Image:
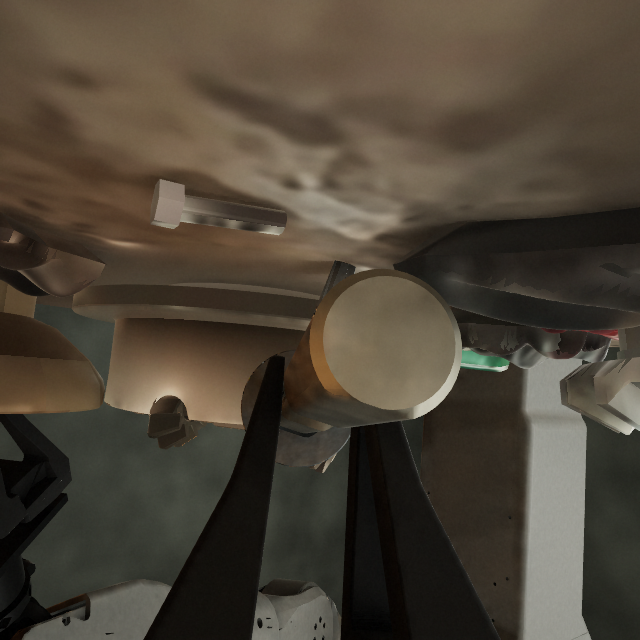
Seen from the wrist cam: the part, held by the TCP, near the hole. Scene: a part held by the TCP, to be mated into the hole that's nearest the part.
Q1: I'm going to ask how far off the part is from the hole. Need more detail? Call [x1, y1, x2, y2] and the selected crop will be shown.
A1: [220, 330, 350, 460]
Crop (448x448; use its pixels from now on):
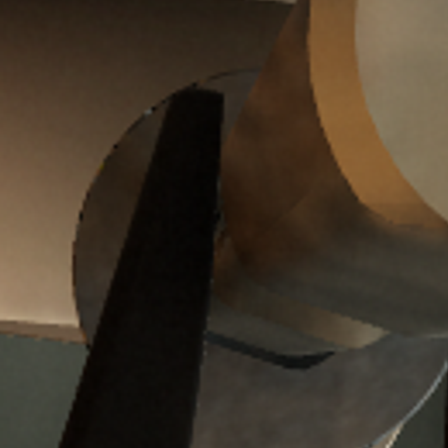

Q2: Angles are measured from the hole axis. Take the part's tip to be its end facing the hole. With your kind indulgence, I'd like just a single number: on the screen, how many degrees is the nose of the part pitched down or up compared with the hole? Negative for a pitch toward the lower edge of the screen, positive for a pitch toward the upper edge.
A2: -7°

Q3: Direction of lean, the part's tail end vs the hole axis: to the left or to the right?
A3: right

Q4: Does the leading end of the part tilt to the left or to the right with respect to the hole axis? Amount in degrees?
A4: left, 10 degrees
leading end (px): (265, 266)
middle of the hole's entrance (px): (271, 267)
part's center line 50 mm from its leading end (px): (321, 226)
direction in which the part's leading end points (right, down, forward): [-0.13, 0.23, 0.96]
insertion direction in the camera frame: [0.03, 0.11, 0.99]
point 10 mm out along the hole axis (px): (263, 273)
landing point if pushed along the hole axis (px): (267, 265)
